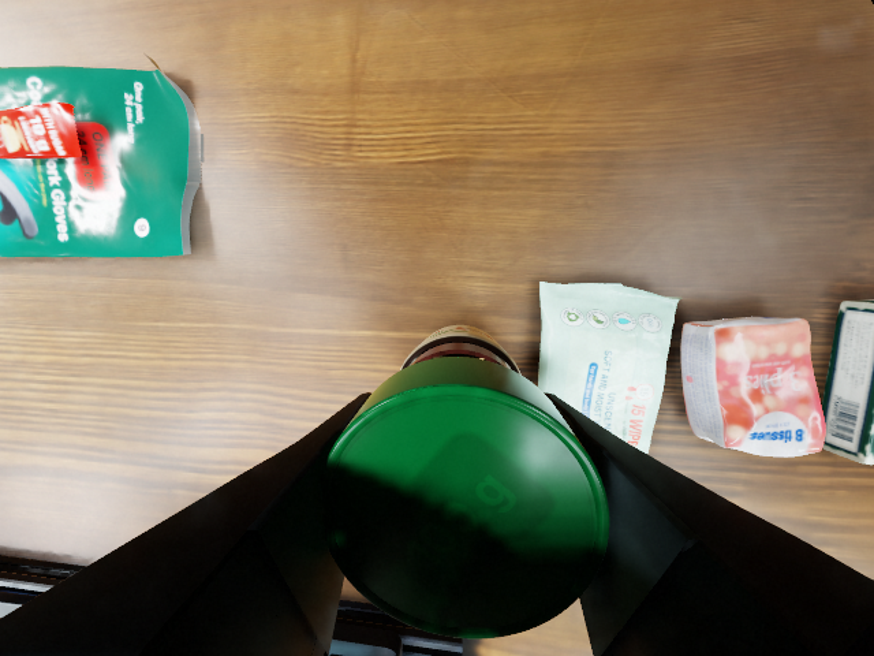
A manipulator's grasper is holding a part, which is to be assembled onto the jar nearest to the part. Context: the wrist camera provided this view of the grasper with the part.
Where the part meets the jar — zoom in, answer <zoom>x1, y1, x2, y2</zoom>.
<zoom>250, 250, 620, 620</zoom>
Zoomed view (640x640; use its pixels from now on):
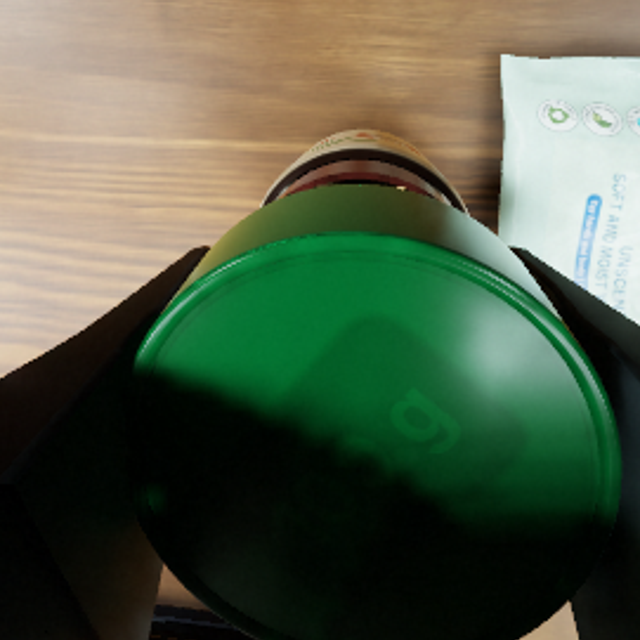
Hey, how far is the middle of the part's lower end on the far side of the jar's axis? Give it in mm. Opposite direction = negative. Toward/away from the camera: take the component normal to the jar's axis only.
+0.2
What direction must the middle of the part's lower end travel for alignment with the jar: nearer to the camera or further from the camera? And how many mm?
Nearer, 0.2 mm
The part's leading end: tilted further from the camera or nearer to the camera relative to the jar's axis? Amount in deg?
Nearer, 3.7°
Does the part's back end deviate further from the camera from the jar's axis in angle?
Yes
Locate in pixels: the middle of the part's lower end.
(359, 367)
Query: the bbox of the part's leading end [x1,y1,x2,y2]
[175, 184, 556, 528]
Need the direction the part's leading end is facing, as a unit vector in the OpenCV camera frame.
[0.10, -0.16, 0.98]
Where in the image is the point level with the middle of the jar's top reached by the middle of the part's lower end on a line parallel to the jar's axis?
(362, 293)
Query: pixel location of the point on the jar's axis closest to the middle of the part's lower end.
(355, 366)
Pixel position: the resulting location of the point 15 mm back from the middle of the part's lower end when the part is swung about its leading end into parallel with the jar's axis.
(356, 432)
